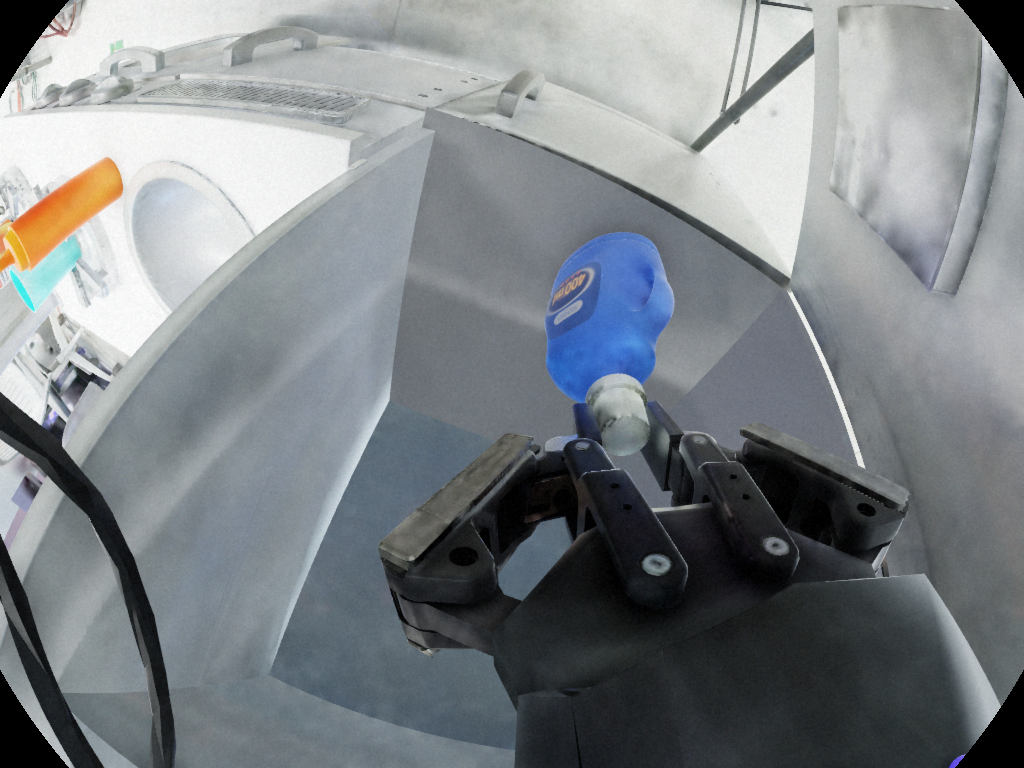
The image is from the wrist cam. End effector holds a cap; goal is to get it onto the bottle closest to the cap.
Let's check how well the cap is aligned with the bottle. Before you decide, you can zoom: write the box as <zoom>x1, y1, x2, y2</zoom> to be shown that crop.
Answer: <zoom>570, 340, 700, 470</zoom>
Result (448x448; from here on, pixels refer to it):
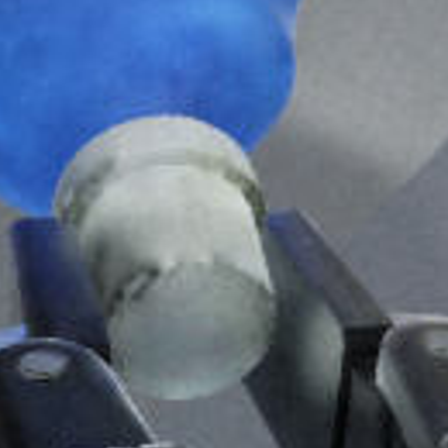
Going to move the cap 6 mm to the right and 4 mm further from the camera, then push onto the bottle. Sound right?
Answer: Not yet. That move goes the wrong way. Tilt the cap's back end 10° to the left and 15° further from the camera, pivoting on its leading end. Move the cap 6 mm to the left and 4 mm further from the camera. Then slide it straight on.
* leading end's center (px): [154, 205]
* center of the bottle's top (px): [111, 179]
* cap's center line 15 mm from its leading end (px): [175, 279]
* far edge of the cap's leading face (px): [153, 289]
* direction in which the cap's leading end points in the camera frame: [0.05, -0.52, 0.85]
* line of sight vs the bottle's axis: 48°
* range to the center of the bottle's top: 17.8 cm
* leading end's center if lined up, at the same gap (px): [107, 224]
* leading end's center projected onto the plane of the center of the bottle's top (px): [156, 159]
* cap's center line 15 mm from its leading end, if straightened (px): [149, 303]
